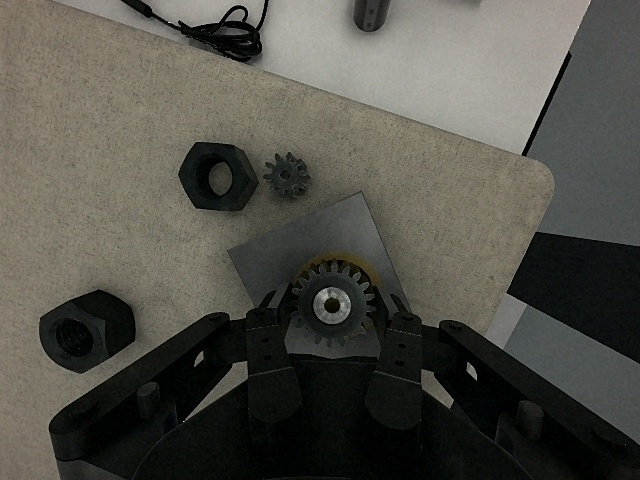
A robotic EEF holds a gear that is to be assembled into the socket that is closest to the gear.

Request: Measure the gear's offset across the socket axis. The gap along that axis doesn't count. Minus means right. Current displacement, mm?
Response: 3.1 mm

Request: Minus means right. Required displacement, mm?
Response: -3.1 mm

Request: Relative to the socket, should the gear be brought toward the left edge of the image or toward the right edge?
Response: It should be brought toward the right edge.

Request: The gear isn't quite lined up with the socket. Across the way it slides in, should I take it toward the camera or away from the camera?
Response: away

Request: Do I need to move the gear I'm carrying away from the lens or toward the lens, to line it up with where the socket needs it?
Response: I need to move it away from the lens.

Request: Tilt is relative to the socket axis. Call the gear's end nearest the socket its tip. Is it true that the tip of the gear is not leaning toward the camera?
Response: Yes
